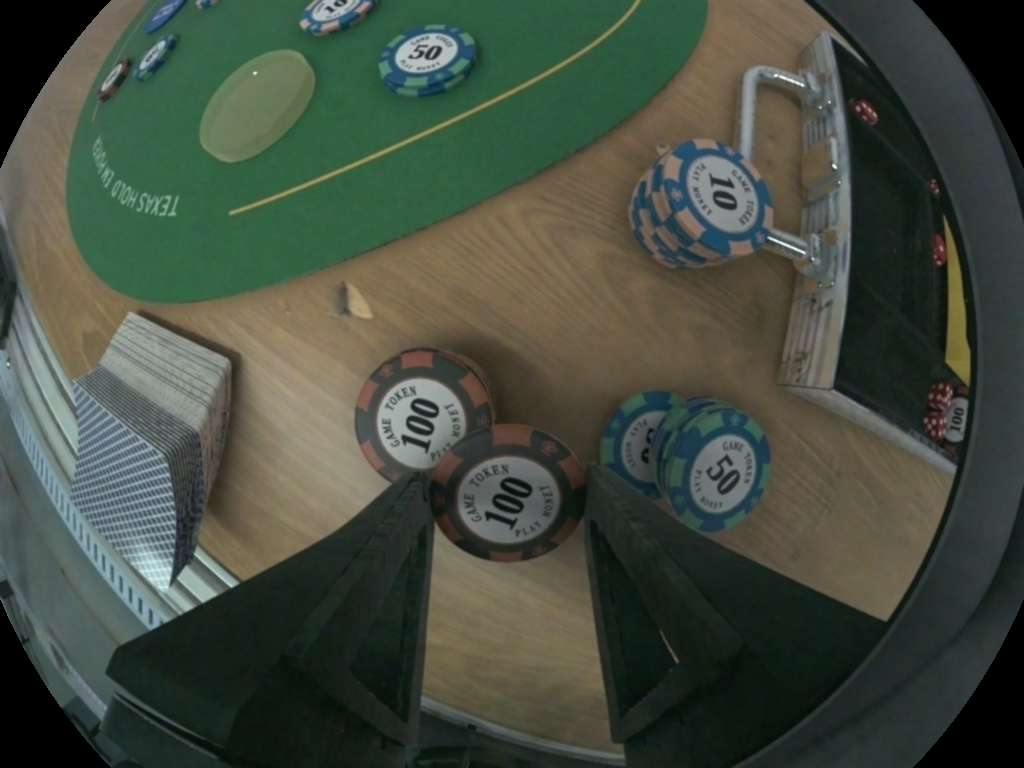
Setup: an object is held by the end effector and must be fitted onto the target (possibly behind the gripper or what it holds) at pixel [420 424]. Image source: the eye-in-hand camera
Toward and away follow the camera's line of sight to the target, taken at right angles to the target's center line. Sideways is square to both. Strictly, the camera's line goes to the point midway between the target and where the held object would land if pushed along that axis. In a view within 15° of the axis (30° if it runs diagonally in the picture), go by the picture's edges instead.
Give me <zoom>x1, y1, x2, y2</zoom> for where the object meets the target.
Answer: <zoom>280, 240, 740, 700</zoom>
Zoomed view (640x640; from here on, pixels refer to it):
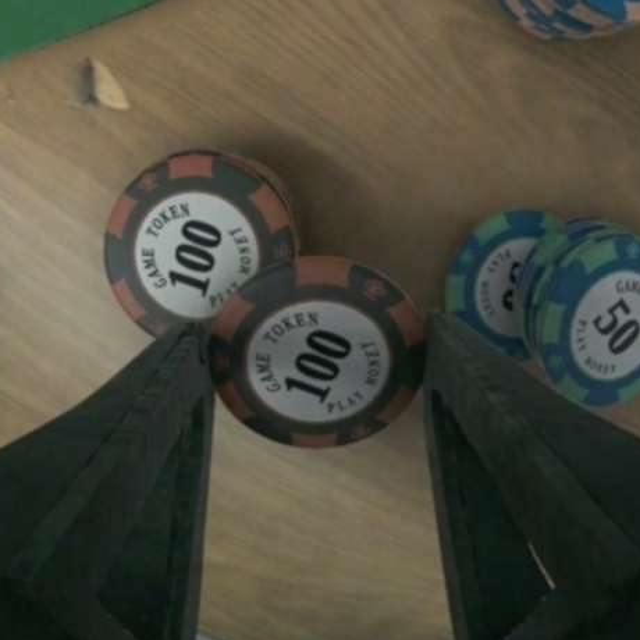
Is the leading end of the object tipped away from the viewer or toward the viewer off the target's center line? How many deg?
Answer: 9 deg toward
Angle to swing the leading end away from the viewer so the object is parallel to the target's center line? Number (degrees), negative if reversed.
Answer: +9
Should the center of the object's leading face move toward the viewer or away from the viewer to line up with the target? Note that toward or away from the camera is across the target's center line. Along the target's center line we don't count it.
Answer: Toward
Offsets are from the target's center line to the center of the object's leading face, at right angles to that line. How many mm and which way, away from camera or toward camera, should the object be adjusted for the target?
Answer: 5.3 mm toward the camera.
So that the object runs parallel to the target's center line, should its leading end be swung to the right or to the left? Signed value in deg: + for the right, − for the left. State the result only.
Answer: +5
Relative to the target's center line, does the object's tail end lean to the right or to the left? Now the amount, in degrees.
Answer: 5 deg right
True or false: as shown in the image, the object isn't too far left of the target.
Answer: True
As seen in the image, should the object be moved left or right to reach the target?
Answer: Left
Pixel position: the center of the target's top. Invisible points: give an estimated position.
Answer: (194, 256)
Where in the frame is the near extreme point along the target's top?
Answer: (235, 163)
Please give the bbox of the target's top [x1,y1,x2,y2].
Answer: [102, 155, 295, 352]
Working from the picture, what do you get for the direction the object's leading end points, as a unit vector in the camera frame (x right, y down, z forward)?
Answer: [-0.03, -0.23, 0.97]
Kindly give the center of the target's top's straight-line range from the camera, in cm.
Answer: 10.6 cm
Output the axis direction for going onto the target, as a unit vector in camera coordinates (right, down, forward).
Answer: [-0.02, -0.06, 1.00]
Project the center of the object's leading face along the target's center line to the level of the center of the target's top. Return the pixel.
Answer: (317, 340)
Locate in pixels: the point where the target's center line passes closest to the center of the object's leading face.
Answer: (183, 265)
